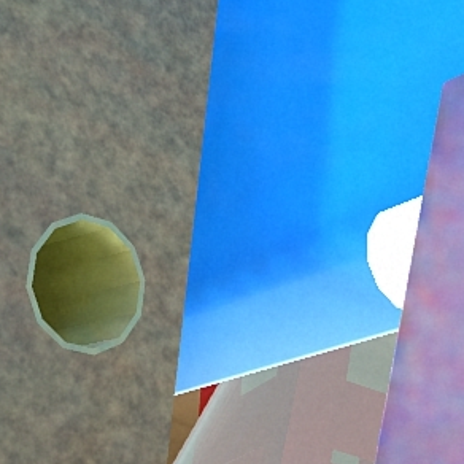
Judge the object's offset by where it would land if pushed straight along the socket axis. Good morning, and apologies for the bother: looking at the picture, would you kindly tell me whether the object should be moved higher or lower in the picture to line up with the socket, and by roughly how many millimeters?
Higher, by 2.9 mm
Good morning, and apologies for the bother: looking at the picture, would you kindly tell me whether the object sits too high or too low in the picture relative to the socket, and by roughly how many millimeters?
Too low, by 2.9 mm
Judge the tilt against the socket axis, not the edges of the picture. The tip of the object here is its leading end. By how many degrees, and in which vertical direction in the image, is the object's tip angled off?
6° down
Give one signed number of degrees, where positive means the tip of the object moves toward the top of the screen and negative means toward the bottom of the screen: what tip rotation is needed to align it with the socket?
6
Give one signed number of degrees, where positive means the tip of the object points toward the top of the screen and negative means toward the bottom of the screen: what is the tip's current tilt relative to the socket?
-6
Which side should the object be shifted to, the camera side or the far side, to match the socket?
The camera side, 4.4 mm.
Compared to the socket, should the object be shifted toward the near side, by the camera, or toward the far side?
Toward the near side, 4.4 mm.
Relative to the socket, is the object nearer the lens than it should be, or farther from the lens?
Farther
